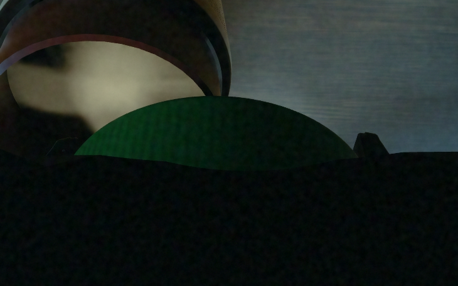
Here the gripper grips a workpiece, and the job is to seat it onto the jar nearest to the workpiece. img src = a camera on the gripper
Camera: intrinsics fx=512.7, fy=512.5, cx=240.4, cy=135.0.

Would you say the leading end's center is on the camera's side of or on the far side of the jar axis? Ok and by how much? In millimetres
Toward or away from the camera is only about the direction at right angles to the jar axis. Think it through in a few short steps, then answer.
Leading end at (218, 220), jar at (105, 139)
Gap along the axis ≈ 24.7 mm
Pushed straight on, it lands at (211, 144)
Its miss has a component of 2.5 px away from the camera
Scale that way ≈ 2.96 px/mm
Offset = 2.5 / 2.96 = 0.8 mm
=> far side, 0.8 mm

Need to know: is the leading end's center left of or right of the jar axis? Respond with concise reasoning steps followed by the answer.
Leading end at (218, 220), jar at (105, 139)
Gap along the axis ≈ 24.7 mm
Pushed straight on, it lands at (211, 144)
Its miss has a component of 106.2 px right
Scale that way ≈ 4.04 px/mm
Offset = 106.2 / 4.04 = 26.3 mm
=> right

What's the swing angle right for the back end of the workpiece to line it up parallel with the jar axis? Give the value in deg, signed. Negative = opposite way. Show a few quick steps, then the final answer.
Leading end at (218, 220)
10 mm back along its center line: (216, 258)
If it were straight, that would be at (221, 258)
The difference has a component of 4.6 px left
At about 4.85 px/mm, that's 4.6 / 4.85 = 0.9 mm
Its back end leans asin(0.9 / 10) = 5° that way, so its leading end points right
=> 5
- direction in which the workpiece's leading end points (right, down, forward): [-0.01, -0.65, 0.76]
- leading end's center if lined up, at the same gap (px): (94, 217)
